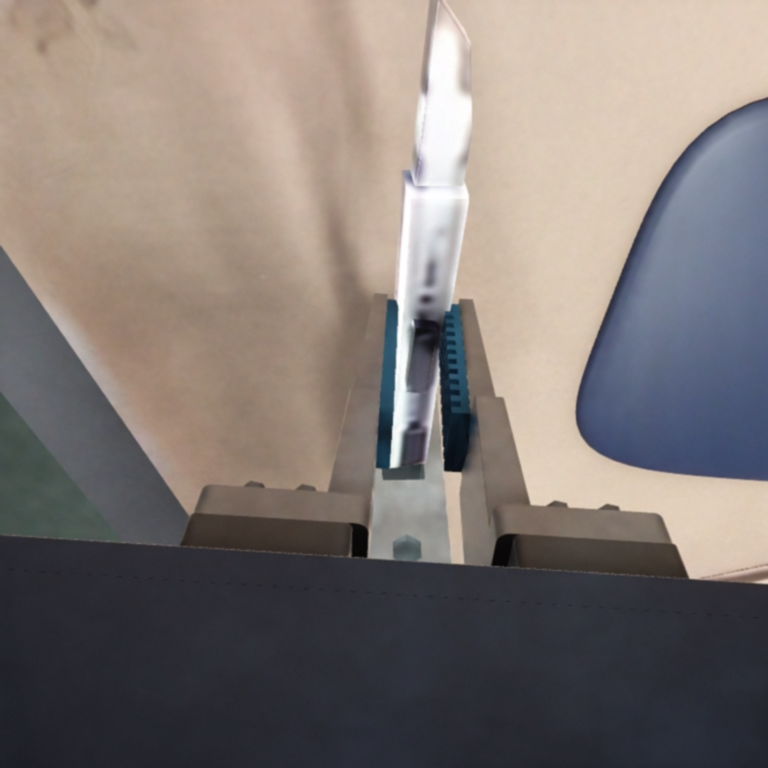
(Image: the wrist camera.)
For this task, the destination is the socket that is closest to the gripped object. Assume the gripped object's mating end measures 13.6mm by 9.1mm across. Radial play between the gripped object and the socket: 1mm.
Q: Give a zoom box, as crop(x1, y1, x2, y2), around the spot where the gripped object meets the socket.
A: crop(330, 380, 450, 500)
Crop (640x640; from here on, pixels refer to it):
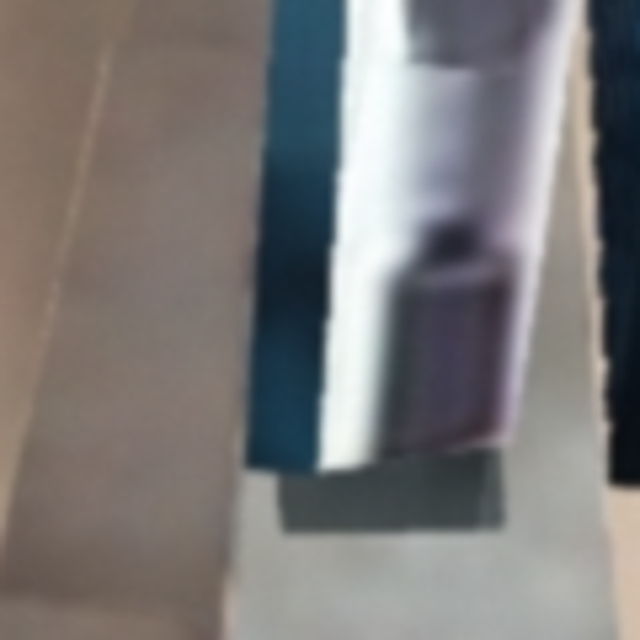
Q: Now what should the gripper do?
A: Twist the gripped object 9° clockwise, as seen from its rear end. Then guide it straight in.
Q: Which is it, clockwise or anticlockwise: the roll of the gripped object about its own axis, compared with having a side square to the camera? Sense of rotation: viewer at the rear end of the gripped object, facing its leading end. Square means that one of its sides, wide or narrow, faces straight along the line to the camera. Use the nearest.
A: anticlockwise
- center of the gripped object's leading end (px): (402, 408)
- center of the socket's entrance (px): (389, 459)
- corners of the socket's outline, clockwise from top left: (274, 390), (497, 387), (506, 530), (278, 534)
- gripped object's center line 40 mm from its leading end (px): (443, 89)
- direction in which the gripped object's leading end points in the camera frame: [-0.03, 0.55, 0.83]
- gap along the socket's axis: 0.007 m
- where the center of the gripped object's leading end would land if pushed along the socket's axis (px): (397, 455)
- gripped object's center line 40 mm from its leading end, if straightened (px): (433, 81)
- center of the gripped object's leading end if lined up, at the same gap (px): (393, 412)
